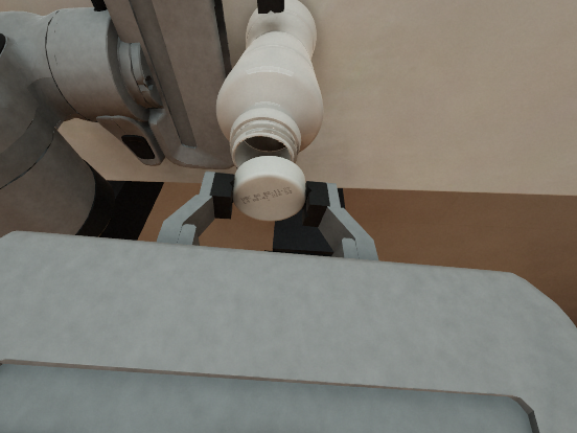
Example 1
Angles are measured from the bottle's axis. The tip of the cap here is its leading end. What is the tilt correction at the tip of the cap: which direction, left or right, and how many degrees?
Right, 3.1°
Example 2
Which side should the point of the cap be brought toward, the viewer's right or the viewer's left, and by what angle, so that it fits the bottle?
The viewer's right, 3.1°
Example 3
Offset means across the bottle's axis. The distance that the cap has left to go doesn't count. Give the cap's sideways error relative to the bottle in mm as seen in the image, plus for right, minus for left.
+5.4 mm
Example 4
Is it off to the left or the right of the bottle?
right
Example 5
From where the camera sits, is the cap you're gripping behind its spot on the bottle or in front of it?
Behind
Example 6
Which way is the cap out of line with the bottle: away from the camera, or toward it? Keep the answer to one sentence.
It is out of line away from the camera.
